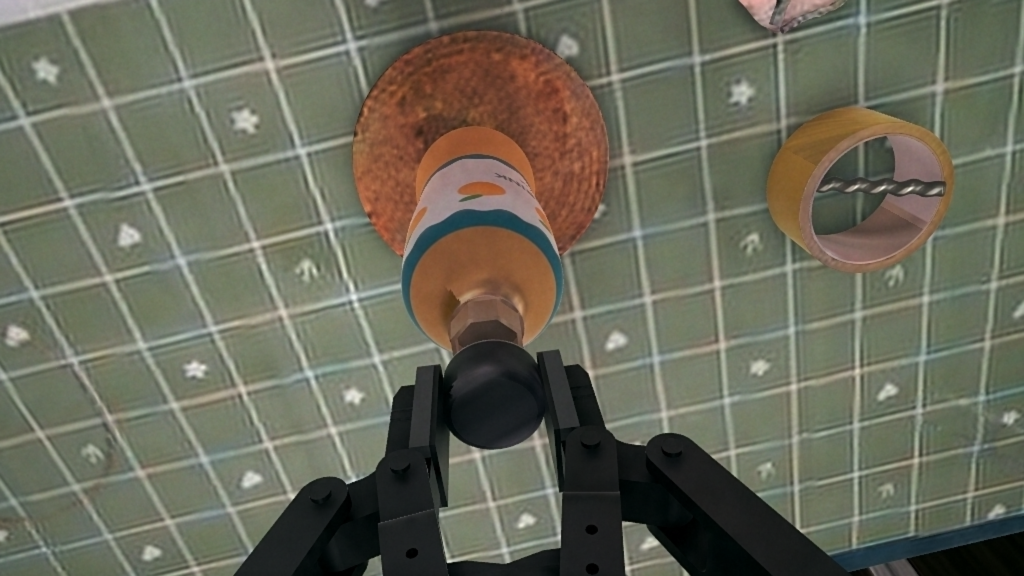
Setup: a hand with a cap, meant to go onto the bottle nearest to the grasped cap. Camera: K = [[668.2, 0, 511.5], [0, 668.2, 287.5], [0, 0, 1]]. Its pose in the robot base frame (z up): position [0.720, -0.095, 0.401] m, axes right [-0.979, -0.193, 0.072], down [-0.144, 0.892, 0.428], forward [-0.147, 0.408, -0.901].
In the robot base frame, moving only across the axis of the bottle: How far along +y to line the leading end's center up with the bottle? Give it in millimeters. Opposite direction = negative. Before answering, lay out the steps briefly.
Move right ≈ -0.5 mm, along [-0.97, -0.25, 0.00]
Move farther from the camera ≈ -3.0 mm, along [-0.25, 0.97, 0.00]
y: -0.5 × -0.25 + -3.0 × 0.97 = -2.8 mm
=> -2.8
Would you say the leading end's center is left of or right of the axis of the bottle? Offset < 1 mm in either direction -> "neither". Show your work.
Leading end at (491, 376), bottle at (488, 348)
Gap along the axis ≈ 12.4 mm
Pushed straight on, it lands at (490, 356)
Its miss has a component of 1.5 px right
Scale that way ≈ 3.08 px/mm
Offset = 1.5 / 3.08 = 0.5 mm
=> neither
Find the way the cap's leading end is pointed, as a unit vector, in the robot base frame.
[0.01, -0.07, -1.00]
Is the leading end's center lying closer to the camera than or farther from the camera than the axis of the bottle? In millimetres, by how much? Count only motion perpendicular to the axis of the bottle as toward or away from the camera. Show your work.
Leading end at (491, 376), bottle at (488, 348)
Gap along the axis ≈ 12.4 mm
Pushed straight on, it lands at (490, 356)
Its miss has a component of 8.0 px farther from the camera
Scale that way ≈ 2.65 px/mm
Offset = 8.0 / 2.65 = 3.0 mm
=> Farther, 3.0 mm
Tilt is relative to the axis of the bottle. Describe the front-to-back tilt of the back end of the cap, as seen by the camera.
Leaning away from the camera
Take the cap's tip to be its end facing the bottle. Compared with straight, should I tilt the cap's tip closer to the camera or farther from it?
Farther from the camera.
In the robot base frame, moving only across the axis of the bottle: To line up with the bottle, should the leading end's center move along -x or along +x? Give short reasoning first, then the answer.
Move right ≈ -0.5 mm, along [-0.97, -0.25, 0.00]
Move farther from the camera ≈ -3.0 mm, along [-0.25, 0.97, 0.00]
x: -0.5 × -0.97 + -3.0 × -0.25 = 1.2 mm
=> +x
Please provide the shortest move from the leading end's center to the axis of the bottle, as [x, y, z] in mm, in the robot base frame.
[1.2, -2.8, 0.0]
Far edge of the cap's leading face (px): (494, 413)
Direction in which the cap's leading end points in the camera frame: [-0.07, -0.49, 0.87]
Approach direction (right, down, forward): [-0.07, -0.43, 0.90]
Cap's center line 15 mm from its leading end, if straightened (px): (494, 405)
